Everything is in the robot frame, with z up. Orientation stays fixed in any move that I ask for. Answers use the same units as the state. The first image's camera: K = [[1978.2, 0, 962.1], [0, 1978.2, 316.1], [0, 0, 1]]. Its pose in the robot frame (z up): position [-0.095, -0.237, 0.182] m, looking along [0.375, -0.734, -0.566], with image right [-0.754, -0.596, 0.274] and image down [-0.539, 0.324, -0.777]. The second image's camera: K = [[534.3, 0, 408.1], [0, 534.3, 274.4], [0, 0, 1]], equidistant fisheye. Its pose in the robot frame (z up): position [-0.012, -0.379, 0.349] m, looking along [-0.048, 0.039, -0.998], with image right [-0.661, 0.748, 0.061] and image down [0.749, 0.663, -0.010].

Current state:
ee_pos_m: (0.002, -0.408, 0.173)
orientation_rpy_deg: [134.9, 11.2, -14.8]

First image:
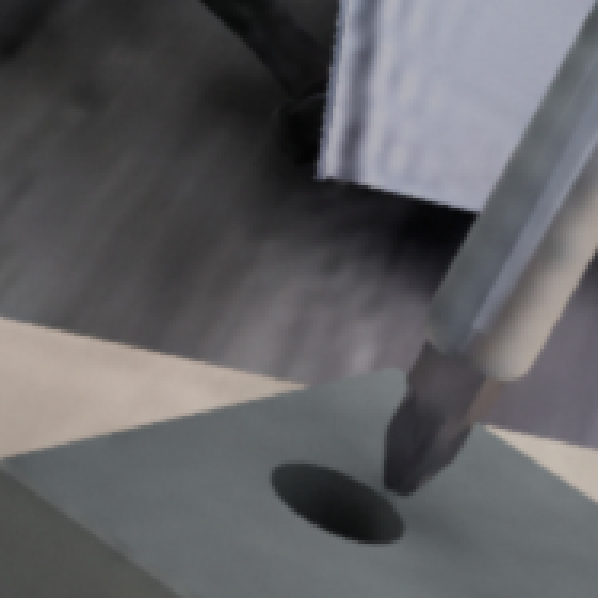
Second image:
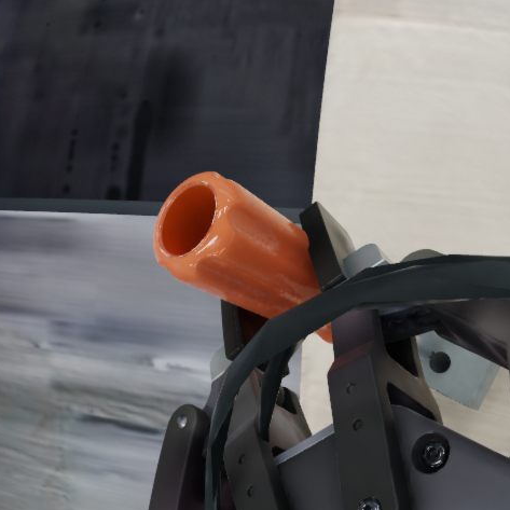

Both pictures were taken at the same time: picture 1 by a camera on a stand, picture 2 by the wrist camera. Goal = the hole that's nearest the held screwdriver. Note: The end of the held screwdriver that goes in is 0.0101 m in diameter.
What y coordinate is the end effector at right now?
-0.408

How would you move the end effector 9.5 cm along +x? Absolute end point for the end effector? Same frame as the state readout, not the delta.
(0.097, -0.408, 0.173)
